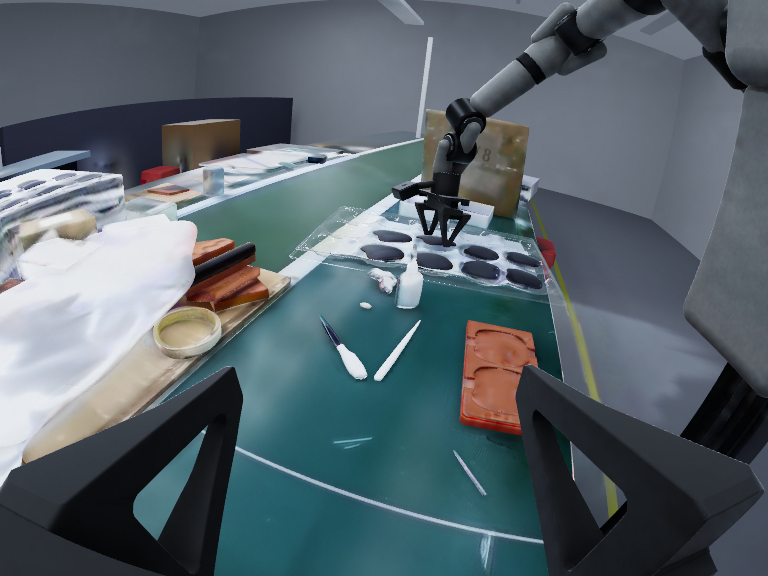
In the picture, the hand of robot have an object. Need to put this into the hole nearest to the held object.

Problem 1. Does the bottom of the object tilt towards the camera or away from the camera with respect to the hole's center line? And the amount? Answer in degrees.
towards, 8°

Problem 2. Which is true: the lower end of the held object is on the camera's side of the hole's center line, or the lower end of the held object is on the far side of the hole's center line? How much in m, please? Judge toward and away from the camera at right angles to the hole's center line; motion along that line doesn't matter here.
Unclear from this view: somewhere between 0.033 m to the camera's side and 0.007 m to the camera's side. I'd look again from closer, or from another side.
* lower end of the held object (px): [435, 241]
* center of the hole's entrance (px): [436, 242]
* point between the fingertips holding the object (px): [436, 242]
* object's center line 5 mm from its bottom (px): [436, 239]
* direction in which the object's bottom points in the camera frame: [-0.13, 0.93, 0.34]
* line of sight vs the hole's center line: 70°
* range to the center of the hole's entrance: 80.8 cm
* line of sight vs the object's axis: 78°
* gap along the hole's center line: 0.008 m
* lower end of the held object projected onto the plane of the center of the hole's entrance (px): [435, 244]
